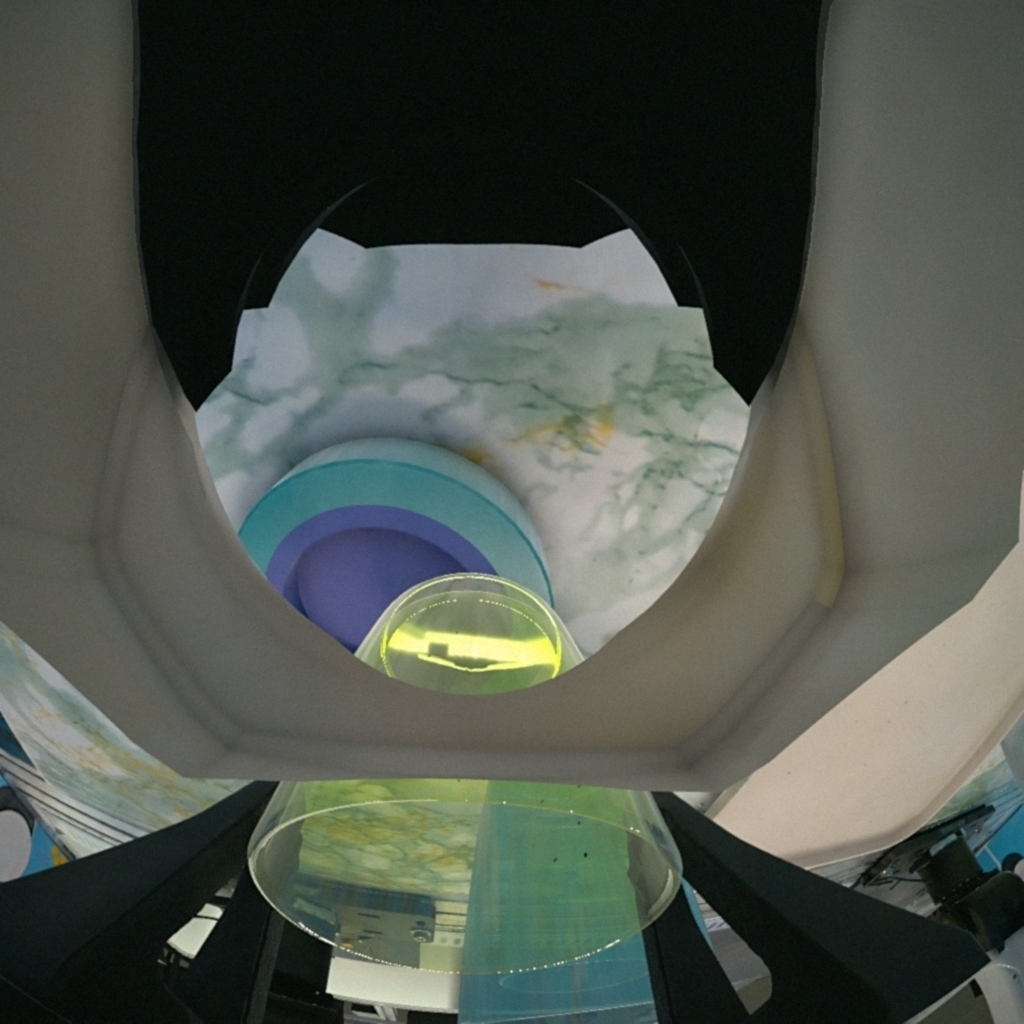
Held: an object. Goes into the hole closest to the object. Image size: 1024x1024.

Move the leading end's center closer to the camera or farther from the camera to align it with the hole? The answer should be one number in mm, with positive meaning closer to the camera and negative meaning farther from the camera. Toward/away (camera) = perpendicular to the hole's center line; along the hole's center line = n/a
1.9

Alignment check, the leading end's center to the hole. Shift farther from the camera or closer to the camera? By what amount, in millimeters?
1.9 mm closer

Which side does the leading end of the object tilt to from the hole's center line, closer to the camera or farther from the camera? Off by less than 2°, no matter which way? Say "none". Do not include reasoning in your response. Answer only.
Farther

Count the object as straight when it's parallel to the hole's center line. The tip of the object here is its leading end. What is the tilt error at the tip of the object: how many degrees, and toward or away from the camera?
4.5° away from the camera

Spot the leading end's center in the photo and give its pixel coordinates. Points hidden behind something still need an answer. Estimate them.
(471, 655)

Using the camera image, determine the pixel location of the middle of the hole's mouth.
(383, 623)

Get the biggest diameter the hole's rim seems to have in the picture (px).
213

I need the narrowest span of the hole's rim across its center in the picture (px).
166

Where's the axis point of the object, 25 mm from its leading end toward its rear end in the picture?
(468, 714)

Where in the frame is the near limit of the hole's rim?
(395, 529)

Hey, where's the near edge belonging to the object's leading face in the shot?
(491, 572)

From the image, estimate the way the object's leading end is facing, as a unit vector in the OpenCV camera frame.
[-0.04, -0.34, 0.94]

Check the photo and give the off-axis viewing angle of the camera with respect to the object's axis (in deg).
36.2

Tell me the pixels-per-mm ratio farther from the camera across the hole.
2.7

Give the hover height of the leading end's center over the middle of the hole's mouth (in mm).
4.4

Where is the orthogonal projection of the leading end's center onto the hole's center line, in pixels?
(380, 632)

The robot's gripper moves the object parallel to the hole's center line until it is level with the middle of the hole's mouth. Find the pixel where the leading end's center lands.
(471, 645)
